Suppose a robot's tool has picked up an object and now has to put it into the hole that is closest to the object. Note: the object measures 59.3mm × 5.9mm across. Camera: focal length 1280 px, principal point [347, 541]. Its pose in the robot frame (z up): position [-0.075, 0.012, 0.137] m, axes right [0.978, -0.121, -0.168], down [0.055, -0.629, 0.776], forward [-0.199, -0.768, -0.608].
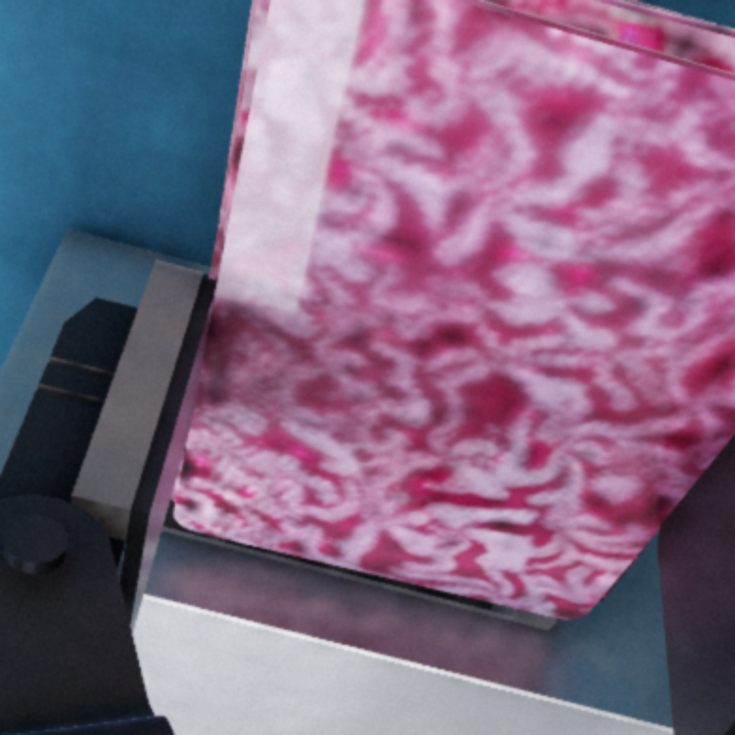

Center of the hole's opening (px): [306, 537]
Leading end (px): [382, 558]
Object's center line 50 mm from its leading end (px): [490, 326]
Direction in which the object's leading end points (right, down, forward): [-0.20, 0.49, 0.85]
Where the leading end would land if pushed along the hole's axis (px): [374, 577]
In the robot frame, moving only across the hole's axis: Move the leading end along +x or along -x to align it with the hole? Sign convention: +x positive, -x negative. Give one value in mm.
-9.9
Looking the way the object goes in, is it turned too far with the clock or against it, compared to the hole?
Against it
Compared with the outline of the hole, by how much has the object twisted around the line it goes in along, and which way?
Anticlockwise, 2°.
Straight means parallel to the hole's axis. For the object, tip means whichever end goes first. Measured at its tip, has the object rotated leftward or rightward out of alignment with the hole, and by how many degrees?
Leftward, 2°
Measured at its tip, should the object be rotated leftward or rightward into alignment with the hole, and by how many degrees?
Rightward, 2°
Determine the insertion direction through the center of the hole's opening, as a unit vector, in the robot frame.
[-0.32, -0.95, 0.00]
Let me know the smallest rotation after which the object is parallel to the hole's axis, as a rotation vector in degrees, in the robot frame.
[-6, 2, 1]
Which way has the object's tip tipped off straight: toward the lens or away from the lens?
Away from the lens, by 6°.
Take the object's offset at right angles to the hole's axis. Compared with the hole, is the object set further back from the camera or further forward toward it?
Further forward
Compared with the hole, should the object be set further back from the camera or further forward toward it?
Further back
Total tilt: 6°
